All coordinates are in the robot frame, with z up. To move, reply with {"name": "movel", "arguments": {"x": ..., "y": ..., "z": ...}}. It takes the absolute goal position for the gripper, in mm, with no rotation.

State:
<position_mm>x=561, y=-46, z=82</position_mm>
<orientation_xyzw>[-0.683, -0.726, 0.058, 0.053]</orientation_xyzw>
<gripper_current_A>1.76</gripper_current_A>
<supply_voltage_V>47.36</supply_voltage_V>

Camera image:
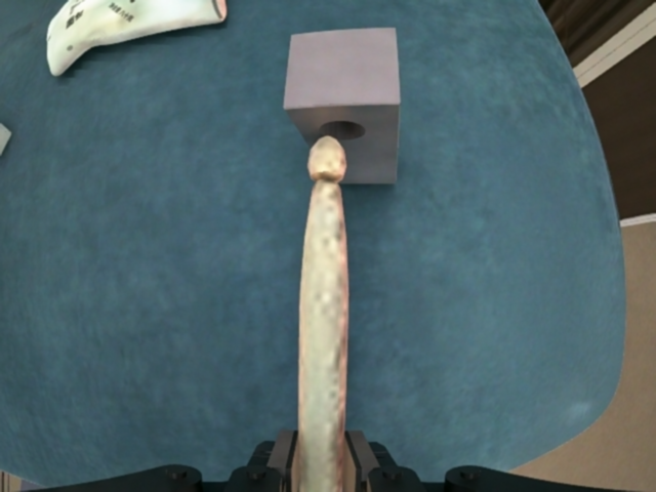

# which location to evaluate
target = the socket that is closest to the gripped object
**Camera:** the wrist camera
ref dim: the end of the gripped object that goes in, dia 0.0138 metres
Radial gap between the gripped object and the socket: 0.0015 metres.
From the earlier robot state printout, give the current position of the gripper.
x=561, y=-46, z=82
